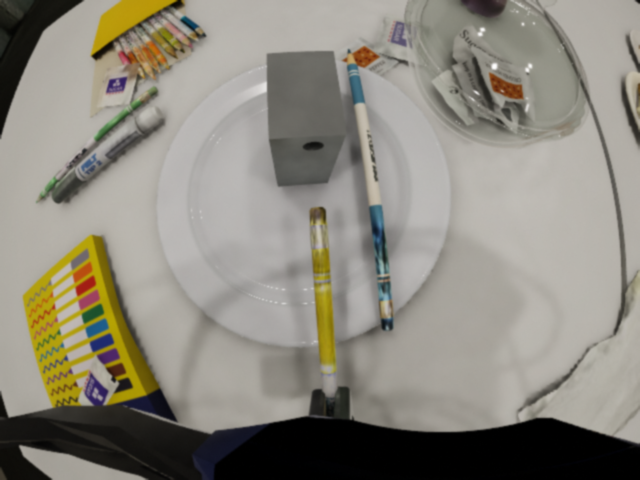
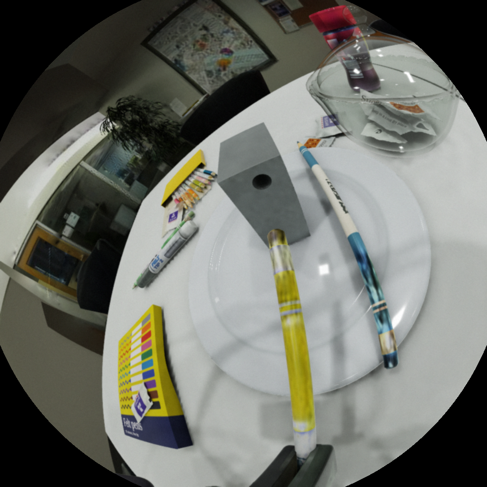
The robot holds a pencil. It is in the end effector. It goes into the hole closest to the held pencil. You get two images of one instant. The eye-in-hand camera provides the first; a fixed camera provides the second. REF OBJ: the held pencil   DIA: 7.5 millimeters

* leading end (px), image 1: x=317, y=207
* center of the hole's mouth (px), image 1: x=313, y=146
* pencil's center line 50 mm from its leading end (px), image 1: x=325, y=325
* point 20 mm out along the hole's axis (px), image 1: x=317, y=191
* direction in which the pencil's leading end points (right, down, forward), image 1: [-0.07, -1.00, -0.02]
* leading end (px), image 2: x=275, y=232
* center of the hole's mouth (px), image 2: x=262, y=182
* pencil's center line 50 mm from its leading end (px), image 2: x=299, y=371
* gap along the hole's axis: 25.4 mm
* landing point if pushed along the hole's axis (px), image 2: x=266, y=190
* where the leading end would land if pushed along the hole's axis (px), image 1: x=311, y=151
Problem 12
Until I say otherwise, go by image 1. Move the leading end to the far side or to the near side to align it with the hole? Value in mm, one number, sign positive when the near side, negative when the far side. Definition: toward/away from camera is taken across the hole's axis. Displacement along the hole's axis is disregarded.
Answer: +5.4
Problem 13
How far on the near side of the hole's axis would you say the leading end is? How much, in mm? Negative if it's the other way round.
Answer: -5.4
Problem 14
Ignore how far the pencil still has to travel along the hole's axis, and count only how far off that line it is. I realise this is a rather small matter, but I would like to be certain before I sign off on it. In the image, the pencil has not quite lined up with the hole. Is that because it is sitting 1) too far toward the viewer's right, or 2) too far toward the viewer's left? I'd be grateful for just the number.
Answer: 2
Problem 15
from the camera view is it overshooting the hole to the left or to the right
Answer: to the left
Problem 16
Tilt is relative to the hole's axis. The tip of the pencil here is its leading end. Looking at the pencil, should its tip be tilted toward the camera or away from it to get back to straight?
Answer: away
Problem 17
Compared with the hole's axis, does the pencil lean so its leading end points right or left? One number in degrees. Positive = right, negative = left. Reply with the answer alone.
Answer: +2
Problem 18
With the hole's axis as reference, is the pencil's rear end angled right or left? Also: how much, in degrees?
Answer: left, 2 degrees
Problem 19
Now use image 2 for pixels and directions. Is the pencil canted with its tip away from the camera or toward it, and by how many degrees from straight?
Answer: Tip toward the camera, 7°
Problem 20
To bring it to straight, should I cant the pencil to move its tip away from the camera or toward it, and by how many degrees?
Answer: Tip away from the camera, 7°
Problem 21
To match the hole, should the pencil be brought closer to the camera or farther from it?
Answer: Closer
